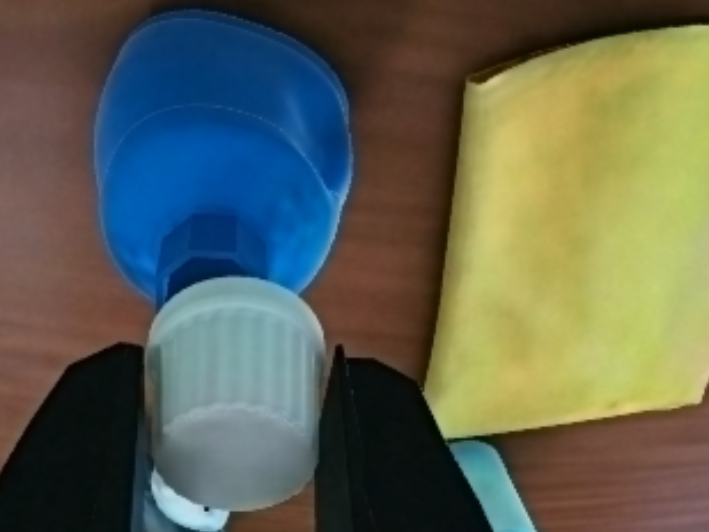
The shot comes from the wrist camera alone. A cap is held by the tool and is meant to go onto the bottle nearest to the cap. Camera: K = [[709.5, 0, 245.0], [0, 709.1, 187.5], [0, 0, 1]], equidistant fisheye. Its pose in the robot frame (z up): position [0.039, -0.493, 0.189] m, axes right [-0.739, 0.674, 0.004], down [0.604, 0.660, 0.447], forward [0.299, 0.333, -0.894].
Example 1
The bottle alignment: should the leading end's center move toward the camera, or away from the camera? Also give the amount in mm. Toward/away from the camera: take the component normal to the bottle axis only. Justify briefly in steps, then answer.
Leading end at [236, 345], bottle at [210, 298]
Gap along the axis ≈ 18.3 mm
Pushed straight on, it lands at [237, 276]
Its miss has a component of 22.4 px toward the camera
Scale that way ≈ 4.78 px/mm
Offset = 22.4 / 4.78 = 4.7 mm
=> Away, 4.7 mm
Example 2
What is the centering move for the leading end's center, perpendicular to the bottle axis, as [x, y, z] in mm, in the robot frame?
[6.4, 0.2, 0.0]
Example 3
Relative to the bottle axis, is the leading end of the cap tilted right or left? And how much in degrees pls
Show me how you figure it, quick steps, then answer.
Leading end at [236, 345]
20 mm back along its center line: [235, 443]
If it were straight, that would be at [235, 443]
The difference has a component of 0.1 px left
At about 7.93 px/mm, that's 0.1 / 7.93 = 0.0 mm
Its rear end leans asin(0.0 / 20) = 0° that way
=> 0°
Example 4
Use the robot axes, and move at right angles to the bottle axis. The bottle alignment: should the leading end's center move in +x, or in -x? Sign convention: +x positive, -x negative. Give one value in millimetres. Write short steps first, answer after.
Move right ≈ -4.3 mm, along [-0.71, 0.71, 0.00]
Move away from the camera ≈ 4.7 mm, along [0.71, 0.71, 0.00]
x: -4.3 × -0.71 + 4.7 × 0.71 = 6.4 mm
=> 6.4
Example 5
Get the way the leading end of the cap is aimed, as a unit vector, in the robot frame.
[0.00, 0.00, -1.00]
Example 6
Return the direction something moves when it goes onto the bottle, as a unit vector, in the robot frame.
[0.00, 0.00, -1.00]
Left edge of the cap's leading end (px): [149, 341]
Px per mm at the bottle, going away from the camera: 4.7
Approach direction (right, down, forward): [0.00, -0.45, 0.89]
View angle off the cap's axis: 39°
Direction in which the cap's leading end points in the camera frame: [0.00, -0.45, 0.89]
